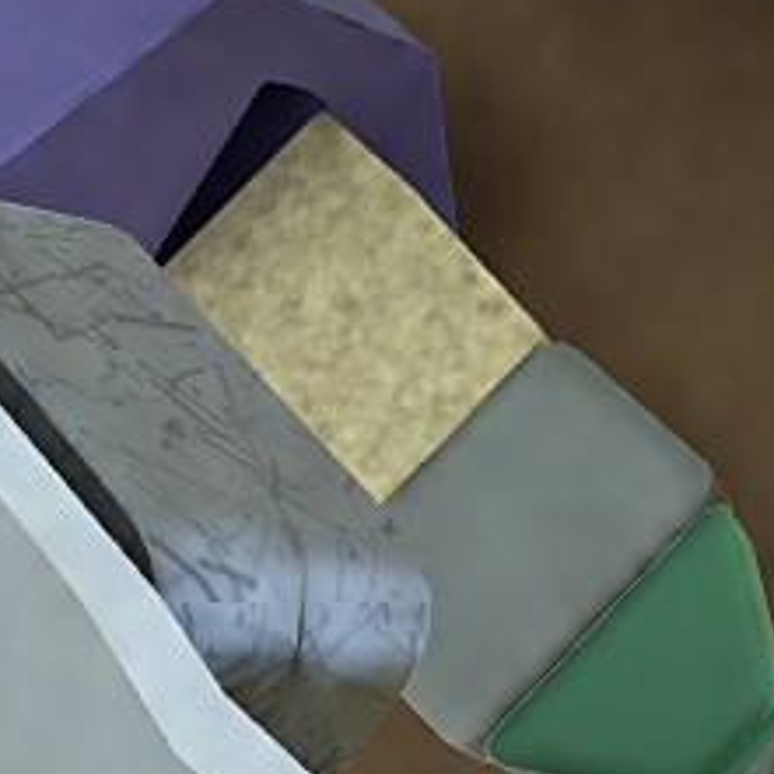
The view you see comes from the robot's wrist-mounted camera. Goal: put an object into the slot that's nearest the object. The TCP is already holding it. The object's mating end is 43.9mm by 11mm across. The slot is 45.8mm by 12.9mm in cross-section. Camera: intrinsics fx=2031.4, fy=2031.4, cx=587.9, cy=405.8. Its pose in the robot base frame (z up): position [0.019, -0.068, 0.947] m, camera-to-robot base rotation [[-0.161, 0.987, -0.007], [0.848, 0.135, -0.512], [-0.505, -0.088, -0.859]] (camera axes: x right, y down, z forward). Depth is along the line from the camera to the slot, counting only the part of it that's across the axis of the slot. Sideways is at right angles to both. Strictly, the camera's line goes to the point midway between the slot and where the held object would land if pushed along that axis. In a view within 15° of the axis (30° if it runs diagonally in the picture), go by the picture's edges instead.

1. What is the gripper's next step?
Twist the object 21° counterclockwise, as seen from its rear end. Then guide it straight in.
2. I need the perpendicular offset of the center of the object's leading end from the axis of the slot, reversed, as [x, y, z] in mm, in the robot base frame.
[0.1, -0.1, -0.5]
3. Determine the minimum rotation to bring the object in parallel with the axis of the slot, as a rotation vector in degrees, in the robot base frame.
[0, 0, -1]
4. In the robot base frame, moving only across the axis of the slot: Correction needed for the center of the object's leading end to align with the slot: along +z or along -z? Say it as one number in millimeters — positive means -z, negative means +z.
0.5
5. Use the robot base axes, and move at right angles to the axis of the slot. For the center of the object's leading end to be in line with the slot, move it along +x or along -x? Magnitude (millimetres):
+x, 0.1 mm
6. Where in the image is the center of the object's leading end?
(203, 244)
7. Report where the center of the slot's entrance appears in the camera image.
(203, 243)
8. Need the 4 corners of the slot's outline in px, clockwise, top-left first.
(266, 76), (334, 100), (145, 396), (73, 386)
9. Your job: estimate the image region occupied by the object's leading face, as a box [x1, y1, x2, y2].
[64, 106, 338, 380]
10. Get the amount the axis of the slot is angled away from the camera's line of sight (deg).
52°
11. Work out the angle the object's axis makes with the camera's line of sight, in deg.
53°
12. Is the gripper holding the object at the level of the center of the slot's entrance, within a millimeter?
Yes
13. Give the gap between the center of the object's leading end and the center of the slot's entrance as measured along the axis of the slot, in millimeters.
0.5 mm
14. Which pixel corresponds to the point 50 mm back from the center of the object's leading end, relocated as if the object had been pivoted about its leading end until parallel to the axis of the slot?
(460, 499)
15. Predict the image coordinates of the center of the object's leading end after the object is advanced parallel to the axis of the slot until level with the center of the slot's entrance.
(201, 241)
